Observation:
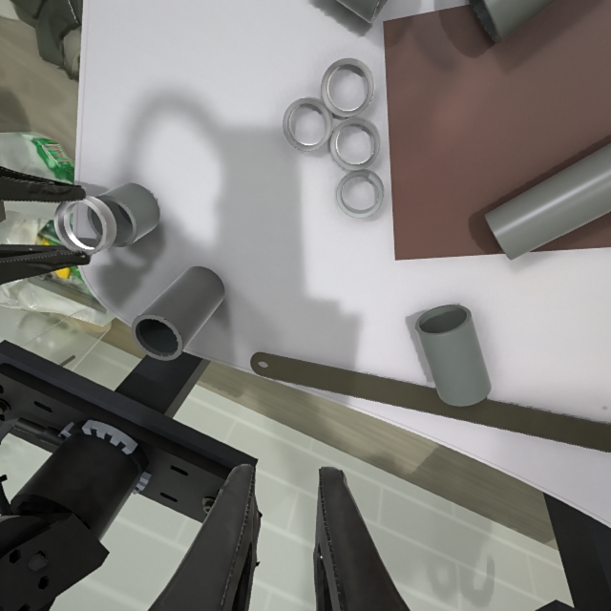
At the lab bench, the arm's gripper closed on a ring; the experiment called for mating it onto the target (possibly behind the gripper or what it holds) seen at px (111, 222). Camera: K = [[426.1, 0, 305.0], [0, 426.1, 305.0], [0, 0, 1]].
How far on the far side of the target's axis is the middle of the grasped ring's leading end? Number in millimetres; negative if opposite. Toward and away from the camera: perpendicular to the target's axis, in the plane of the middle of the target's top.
6.5

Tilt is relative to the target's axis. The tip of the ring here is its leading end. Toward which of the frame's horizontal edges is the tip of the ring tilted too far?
Toward the bottom edge

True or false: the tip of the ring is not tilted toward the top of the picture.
True

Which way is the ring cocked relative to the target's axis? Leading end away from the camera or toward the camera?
away
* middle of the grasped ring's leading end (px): (91, 224)
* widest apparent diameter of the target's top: 59 px
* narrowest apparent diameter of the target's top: 41 px
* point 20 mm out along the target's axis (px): (83, 238)
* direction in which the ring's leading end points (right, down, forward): [0.16, -0.31, 0.94]
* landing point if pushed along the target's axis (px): (98, 220)
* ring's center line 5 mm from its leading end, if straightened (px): (84, 228)
